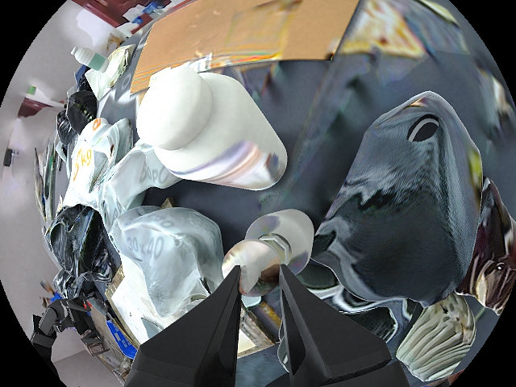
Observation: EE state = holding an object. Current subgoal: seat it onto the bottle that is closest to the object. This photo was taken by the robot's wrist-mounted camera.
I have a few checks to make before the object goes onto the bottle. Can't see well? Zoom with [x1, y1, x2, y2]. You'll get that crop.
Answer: [180, 210, 310, 340]
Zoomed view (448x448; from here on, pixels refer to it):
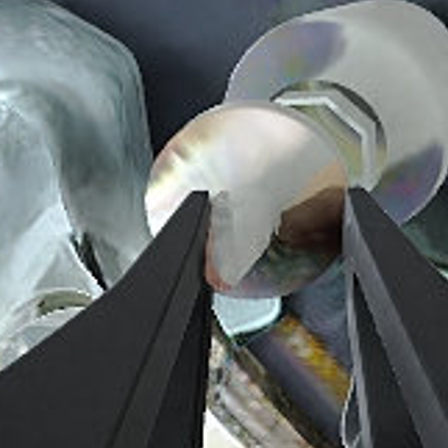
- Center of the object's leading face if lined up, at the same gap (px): (273, 194)
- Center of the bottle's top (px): (306, 159)
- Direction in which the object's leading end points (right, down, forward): [0.09, 0.07, 0.99]
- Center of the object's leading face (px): (254, 189)
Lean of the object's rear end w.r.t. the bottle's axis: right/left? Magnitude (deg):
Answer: Right, 13 deg
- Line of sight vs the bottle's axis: 22 deg
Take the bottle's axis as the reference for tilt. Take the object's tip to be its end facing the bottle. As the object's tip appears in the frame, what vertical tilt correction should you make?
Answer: Tip tilted up
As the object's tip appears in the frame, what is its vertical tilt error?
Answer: Tip tilted down
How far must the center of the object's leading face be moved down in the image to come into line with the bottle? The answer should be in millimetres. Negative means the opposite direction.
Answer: 0.7
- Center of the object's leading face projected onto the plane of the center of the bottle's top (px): (290, 155)
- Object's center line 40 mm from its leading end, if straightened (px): (162, 272)
